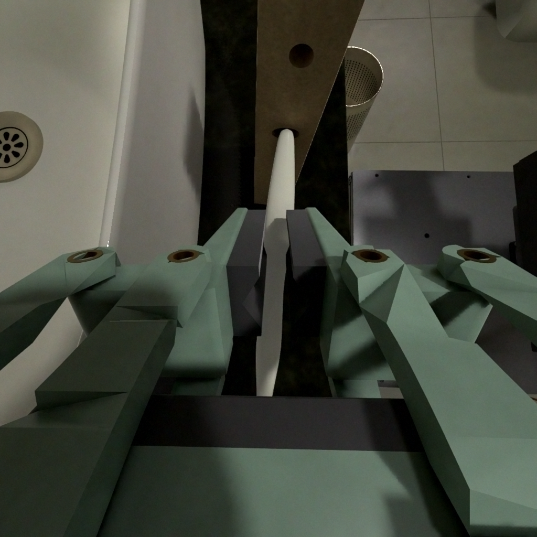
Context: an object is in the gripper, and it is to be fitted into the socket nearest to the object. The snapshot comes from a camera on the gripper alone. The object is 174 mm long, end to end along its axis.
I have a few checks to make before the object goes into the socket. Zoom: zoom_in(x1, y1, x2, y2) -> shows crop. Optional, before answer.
zoom_in(240, 80, 380, 220)
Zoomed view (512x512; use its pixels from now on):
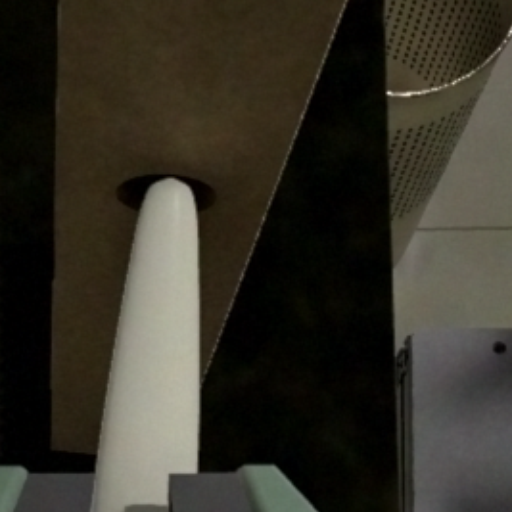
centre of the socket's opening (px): x=166, y=195
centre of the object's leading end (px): x=170, y=180
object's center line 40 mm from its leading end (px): x=147, y=460
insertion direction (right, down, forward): [0.09, -0.99, 0.13]
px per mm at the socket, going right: 7.2
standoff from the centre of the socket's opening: 2.0 mm
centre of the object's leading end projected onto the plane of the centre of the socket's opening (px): x=172, y=167
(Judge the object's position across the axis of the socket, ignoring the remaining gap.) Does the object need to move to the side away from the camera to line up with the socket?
Yes
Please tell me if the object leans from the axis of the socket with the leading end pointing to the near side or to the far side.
far side
